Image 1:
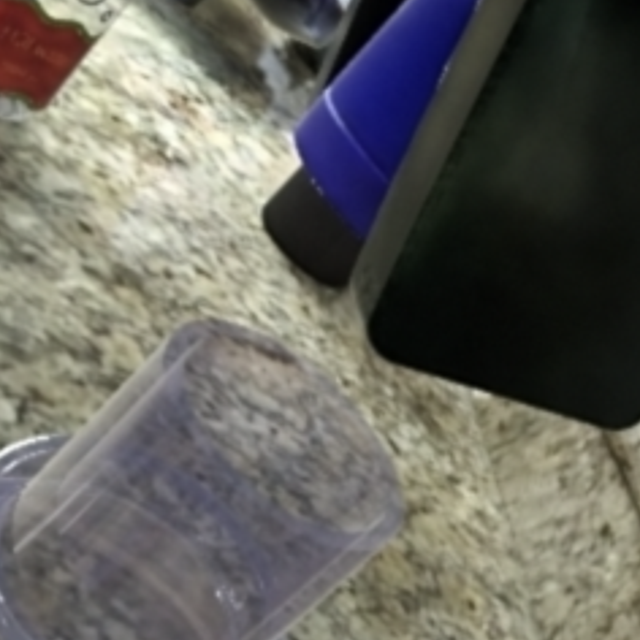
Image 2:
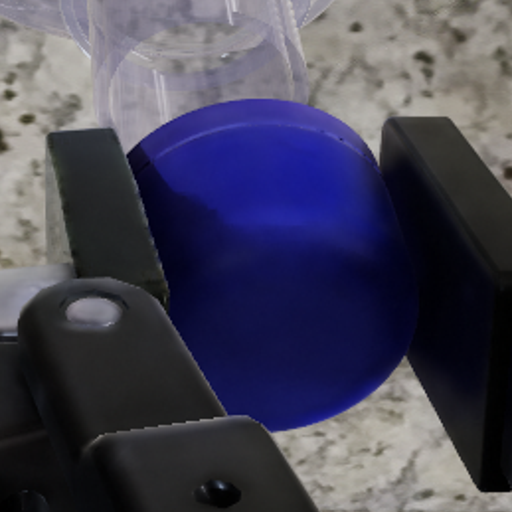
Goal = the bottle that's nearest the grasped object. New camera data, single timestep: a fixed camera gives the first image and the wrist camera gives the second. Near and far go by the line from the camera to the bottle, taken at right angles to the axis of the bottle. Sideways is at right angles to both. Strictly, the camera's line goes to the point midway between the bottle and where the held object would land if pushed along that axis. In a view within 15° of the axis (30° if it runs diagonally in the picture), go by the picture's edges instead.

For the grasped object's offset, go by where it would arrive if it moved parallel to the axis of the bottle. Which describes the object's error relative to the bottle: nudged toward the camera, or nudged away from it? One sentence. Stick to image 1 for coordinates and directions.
It's nudged away from the camera.
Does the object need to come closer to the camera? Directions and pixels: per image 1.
Yes.
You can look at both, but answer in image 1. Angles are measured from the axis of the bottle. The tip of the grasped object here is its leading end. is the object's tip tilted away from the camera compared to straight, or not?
no
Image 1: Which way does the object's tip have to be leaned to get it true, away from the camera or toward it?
Away
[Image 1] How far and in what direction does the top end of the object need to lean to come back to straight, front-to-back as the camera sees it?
3.0° toward the camera
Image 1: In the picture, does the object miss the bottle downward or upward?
It misses upward in the picture.
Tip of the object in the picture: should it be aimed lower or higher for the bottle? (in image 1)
higher
